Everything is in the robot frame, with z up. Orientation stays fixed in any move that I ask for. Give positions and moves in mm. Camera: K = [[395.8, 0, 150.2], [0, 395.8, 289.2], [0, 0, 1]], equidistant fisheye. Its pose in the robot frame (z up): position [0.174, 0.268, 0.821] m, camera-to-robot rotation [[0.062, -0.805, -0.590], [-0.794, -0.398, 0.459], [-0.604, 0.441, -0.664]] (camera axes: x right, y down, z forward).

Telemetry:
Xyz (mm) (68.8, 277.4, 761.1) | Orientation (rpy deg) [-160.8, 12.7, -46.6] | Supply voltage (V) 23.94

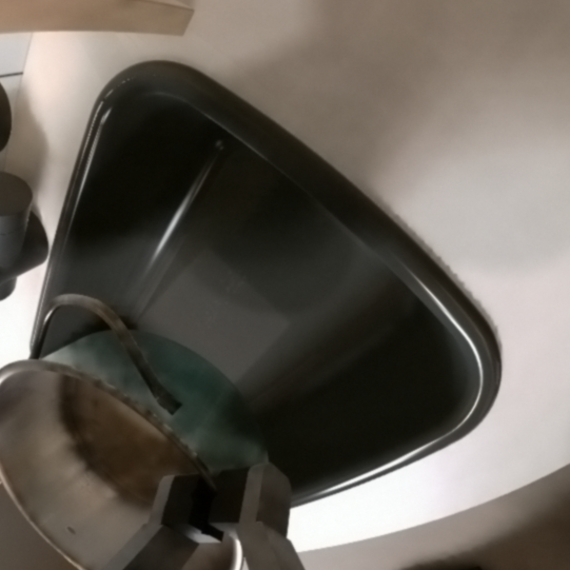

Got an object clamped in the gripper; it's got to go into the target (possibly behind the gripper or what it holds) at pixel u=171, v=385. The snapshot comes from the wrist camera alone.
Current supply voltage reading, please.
23.94 V

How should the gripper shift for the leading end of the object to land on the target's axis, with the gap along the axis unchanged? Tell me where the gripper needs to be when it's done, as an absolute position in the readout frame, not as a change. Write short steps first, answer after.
Now at (68.8, 277.4, 761.1)
Move by (13.0, 6.9, 0.0)
x: 68.8 + 13.0 = 81.8
y: 277.4 + 6.9 = 284.3
z: 761.1 + 0.0 = 761.1
=> (81.8, 284.3, 761.1)
